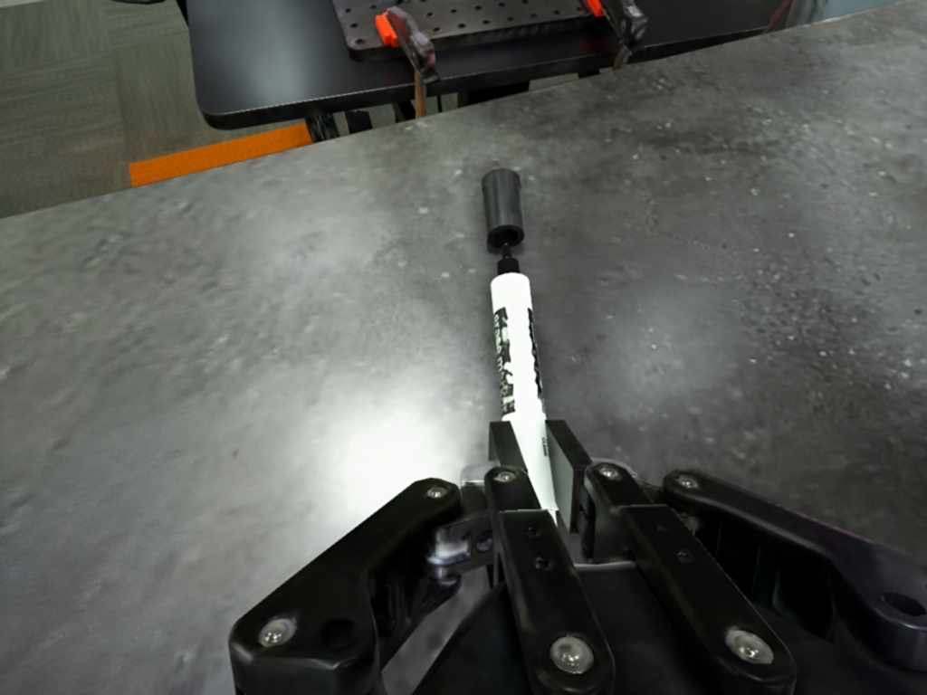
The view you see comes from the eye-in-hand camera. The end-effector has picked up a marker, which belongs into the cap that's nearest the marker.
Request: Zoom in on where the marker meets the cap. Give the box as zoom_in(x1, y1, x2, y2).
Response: zoom_in(450, 200, 560, 310)
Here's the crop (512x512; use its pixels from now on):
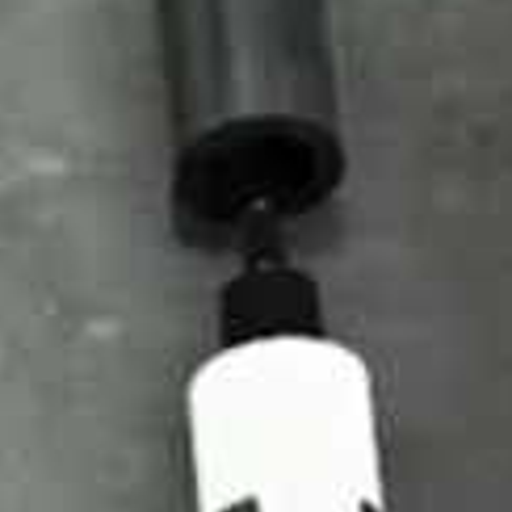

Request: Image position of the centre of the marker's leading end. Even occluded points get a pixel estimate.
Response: (258, 202)

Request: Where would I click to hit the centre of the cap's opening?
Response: (259, 171)

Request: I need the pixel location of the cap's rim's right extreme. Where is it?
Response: (316, 164)

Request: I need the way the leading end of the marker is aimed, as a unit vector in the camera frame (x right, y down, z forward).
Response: [-0.04, -0.90, 0.43]

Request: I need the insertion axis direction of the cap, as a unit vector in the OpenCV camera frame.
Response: [-0.04, -0.90, 0.43]

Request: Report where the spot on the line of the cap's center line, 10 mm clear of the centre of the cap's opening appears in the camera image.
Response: (268, 259)

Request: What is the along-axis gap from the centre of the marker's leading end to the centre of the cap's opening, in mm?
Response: 2.2 mm

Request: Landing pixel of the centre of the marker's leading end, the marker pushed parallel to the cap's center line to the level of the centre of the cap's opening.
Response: (256, 183)

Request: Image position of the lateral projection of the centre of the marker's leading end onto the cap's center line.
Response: (261, 191)

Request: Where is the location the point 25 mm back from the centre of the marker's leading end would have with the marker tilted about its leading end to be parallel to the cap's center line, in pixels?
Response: (280, 428)

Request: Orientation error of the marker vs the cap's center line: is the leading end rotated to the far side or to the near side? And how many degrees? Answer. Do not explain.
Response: 0°
